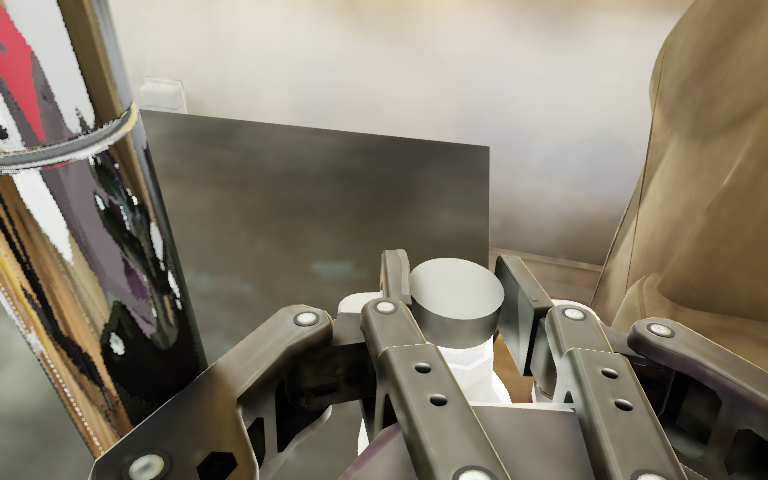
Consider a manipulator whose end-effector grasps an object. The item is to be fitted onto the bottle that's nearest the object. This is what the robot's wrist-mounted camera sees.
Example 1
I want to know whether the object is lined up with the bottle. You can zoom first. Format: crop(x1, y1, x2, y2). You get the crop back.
crop(370, 250, 540, 420)
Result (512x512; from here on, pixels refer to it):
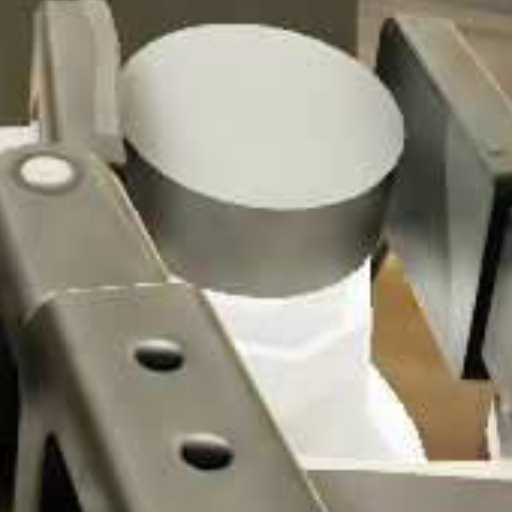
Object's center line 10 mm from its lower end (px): (255, 124)

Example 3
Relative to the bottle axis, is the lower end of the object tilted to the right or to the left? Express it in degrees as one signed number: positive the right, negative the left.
-1

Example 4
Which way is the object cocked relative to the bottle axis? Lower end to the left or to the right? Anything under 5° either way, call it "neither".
neither
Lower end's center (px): (242, 196)
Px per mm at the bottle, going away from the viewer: 7.3

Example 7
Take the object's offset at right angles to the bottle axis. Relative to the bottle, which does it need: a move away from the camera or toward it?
toward

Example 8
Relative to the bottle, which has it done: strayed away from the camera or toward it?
away
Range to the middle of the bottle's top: 16.5 cm
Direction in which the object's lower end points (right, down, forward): [-0.06, 0.83, 0.56]
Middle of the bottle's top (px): (258, 266)
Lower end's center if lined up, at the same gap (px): (261, 250)
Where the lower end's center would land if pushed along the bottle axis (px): (240, 212)
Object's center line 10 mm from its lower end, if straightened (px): (253, 128)
